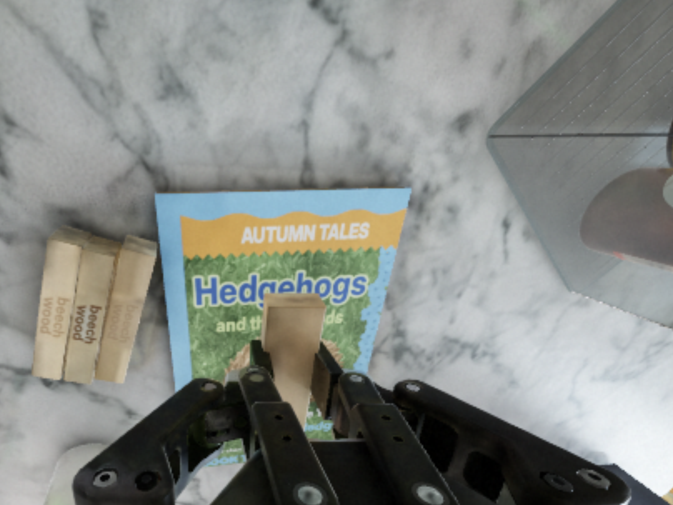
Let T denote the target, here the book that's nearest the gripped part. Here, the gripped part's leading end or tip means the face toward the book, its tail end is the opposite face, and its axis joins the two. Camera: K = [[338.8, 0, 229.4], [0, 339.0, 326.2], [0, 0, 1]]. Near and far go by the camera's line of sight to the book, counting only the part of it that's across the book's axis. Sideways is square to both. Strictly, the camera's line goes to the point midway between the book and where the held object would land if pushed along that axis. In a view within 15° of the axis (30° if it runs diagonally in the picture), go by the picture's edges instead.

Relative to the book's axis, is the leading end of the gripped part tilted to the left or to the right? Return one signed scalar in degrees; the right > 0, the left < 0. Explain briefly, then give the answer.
Leading end at (282, 360)
10 mm back along its center line: (285, 372)
If it were straight, that would be at (288, 372)
The difference has a component of 2.6 px to the left
At about 2.07 px/mm, that's 2.6 / 2.07 = 1.3 mm
Its tail end leans asin(1.3 / 10) = 7° that way, so its leading end points to the right
So: 7
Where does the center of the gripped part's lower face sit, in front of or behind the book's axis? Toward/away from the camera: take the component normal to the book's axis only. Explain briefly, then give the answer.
Leading end at (282, 360), book at (277, 355)
Gap along the axis ≈ 34.6 mm
Pushed straight on, it lands at (266, 327)
Its miss has a component of 29.5 px toward the viewer
Scale that way ≈ 1.33 px/mm
Offset = 29.5 / 1.33 = 22.2 mm
So: in front
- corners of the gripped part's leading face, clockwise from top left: (264, 291), (318, 292), (298, 416), (253, 415)
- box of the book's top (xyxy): [153, 187, 412, 471]
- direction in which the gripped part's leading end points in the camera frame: [-0.01, -0.48, 0.88]
